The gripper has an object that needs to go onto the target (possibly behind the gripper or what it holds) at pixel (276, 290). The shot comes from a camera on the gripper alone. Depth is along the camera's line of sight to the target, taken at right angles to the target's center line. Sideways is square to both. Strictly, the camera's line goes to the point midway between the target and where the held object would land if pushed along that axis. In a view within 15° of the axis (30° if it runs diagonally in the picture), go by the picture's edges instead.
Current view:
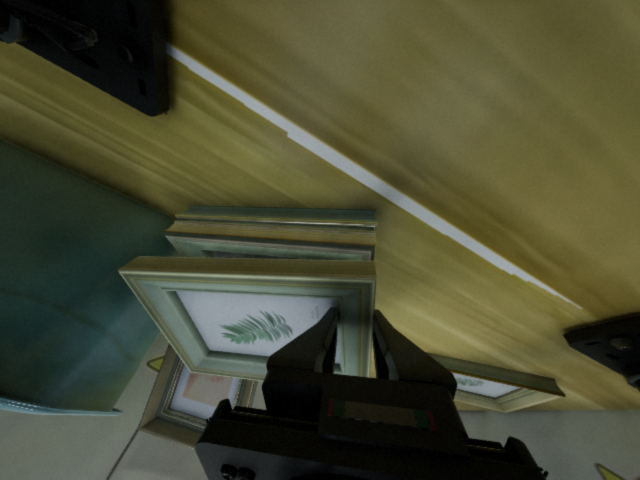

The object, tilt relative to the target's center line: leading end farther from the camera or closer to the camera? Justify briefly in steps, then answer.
If it were straight, the object would be seen about 70° from end-on
It's seen about 56° from end-on
Its tail end leans 70 - 56 = 14° closer to the camera, so its leading end points farther from the camera
Answer: Farther
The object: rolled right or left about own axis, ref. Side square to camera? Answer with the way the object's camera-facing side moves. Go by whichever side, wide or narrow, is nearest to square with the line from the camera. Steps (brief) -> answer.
Across its leading end, its midline runs from (175, 314) to (370, 328)
Square to the camera, that would run from (164, 280) to (356, 357)
So it's rolled about 28° left
Answer: Left
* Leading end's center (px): (264, 320)
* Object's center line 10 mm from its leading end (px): (260, 329)
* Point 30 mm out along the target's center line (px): (264, 317)
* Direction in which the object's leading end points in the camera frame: [0.15, -0.51, 0.85]
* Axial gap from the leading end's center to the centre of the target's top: 32.9 mm
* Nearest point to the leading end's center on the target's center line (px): (263, 320)
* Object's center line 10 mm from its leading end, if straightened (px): (260, 331)
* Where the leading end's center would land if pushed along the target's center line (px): (277, 290)
